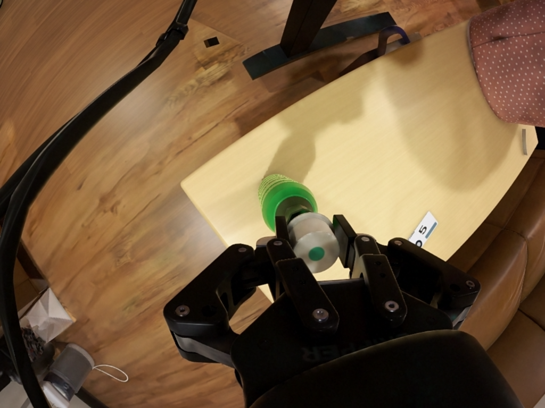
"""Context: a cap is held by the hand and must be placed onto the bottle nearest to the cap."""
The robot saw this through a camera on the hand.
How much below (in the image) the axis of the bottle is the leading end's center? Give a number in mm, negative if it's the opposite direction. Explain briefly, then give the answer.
Leading end at (309, 236), bottle at (302, 225)
Gap along the axis ≈ 39.6 mm
Pushed straight on, it lands at (297, 221)
Its miss has a component of 3.6 px toward the top of the picture
Scale that way ≈ 1.14 px/mm
Offset = 3.6 / 1.14 = 3.2 mm
So: -3.2

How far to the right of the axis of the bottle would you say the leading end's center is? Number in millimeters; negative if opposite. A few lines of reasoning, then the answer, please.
Leading end at (309, 236), bottle at (302, 225)
Gap along the axis ≈ 39.6 mm
Pushed straight on, it lands at (297, 221)
Its miss has a component of 4.6 px left
Scale that way ≈ 1.15 px/mm
Offset = 4.6 / 1.15 = 4.0 mm
So: -4.0

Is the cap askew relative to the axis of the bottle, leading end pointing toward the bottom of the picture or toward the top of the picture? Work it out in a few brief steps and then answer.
Leading end at (309, 236)
20 mm back along its center line: (315, 251)
If it were straight, that would be at (317, 246)
The difference has a component of 4.9 px toward the bottom of the picture
At about 1.52 px/mm, that's 4.9 / 1.52 = 3.2 mm
Its rear end leans asin(3.2 / 20) = 9° that way, so its leading end points toward the top of the picture
So: up

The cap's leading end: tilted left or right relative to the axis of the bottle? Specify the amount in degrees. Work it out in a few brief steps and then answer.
Leading end at (309, 236)
20 mm back along its center line: (315, 251)
If it were straight, that would be at (317, 246)
The difference has a component of 1.1 px left
At about 1.57 px/mm, that's 1.1 / 1.57 = 0.7 mm
Its rear end leans asin(0.7 / 20) = 2° that way, so its leading end points right
So: right, 2°

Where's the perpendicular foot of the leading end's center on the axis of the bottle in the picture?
(314, 240)

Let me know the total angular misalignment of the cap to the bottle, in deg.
10°
